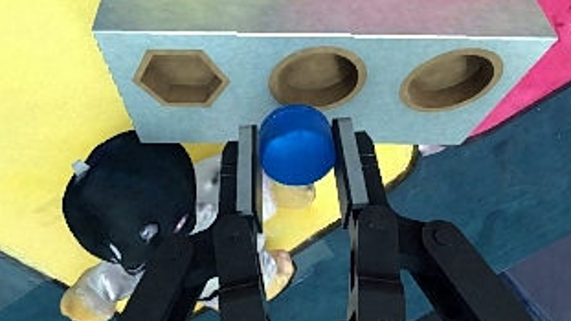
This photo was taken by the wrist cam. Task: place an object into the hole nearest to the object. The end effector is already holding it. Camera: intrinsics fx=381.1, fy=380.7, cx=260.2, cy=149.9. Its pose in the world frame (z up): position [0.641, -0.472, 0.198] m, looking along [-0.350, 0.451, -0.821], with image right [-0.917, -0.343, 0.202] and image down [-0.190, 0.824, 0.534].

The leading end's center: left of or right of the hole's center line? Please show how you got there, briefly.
Leading end at [294, 133], hole at [317, 82]
Gap along the axis ≈ 19.8 mm
Pushed straight in, it lands at [292, 96]
Its miss has a component of 26.4 px left
Scale that way ≈ 2.34 px/mm
Offset = 26.4 / 2.34 = 11.3 mm
So: left
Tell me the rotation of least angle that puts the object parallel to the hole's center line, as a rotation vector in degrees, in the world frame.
[-17, -8, 4]
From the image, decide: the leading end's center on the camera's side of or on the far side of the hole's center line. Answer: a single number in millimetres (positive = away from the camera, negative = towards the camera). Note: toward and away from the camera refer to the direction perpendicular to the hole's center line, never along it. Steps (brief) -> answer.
Leading end at [294, 133], hole at [317, 82]
Gap along the axis ≈ 19.8 mm
Pushed straight in, it lands at [292, 96]
Its miss has a component of 10.6 px away from the camera
Scale that way ≈ 1.49 px/mm
Offset = 10.6 / 1.49 = 7.1 mm
So: 7.1
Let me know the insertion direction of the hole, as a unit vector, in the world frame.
[0.00, -0.47, -0.88]
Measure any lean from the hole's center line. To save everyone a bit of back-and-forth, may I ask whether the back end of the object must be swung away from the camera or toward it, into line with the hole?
Away
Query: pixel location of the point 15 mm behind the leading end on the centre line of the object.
[296, 157]
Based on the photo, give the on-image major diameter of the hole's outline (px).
83 px
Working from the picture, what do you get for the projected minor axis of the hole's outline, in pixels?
53 px
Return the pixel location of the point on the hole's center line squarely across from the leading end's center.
[321, 121]
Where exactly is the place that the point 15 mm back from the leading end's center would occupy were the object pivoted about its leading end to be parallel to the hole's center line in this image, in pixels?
[297, 165]
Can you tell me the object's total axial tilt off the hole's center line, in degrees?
19°
